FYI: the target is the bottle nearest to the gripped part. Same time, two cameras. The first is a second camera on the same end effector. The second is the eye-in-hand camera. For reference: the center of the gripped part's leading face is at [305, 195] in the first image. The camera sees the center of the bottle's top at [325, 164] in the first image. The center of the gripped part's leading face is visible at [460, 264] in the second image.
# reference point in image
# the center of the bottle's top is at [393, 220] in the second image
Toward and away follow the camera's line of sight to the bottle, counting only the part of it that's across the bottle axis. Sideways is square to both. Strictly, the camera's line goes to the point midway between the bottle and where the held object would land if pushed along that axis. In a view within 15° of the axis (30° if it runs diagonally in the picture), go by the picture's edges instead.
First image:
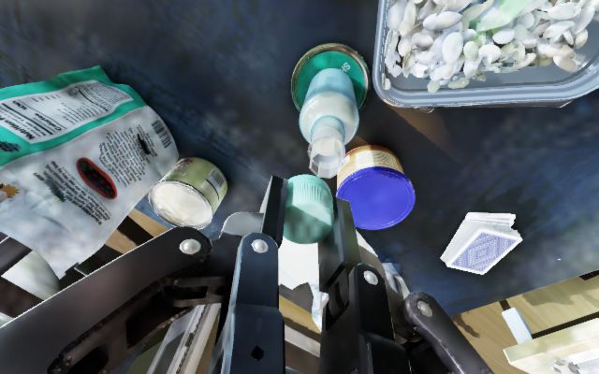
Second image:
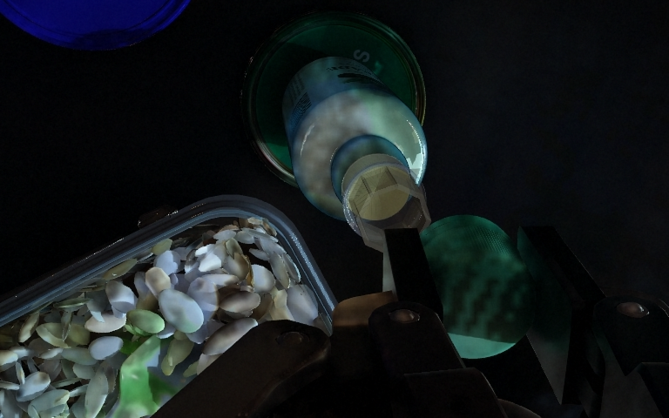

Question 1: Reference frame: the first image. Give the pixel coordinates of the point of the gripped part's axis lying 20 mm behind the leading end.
[305, 224]

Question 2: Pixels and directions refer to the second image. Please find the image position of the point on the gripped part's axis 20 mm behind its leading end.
[477, 306]

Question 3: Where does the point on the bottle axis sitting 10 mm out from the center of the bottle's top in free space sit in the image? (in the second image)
[400, 233]

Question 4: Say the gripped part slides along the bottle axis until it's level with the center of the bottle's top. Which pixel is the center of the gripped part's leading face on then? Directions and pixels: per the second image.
[426, 214]

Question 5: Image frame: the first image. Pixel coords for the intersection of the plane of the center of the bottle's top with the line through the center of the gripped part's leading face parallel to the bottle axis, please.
[311, 160]

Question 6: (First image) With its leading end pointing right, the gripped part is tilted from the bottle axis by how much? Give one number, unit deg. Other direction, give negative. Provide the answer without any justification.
-5

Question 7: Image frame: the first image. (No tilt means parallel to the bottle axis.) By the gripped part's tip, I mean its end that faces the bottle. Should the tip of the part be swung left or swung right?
It should be swung right.

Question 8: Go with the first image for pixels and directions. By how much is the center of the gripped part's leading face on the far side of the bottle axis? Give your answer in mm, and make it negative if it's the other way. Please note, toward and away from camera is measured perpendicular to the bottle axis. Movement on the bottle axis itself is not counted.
-1.8

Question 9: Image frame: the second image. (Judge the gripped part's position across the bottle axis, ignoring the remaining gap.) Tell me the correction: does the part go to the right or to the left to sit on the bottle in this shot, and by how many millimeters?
To the left, 8.4 millimeters

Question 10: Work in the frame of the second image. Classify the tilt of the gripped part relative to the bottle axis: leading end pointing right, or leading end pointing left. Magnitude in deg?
Right, 5°

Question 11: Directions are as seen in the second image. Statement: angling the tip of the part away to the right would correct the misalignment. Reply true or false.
false
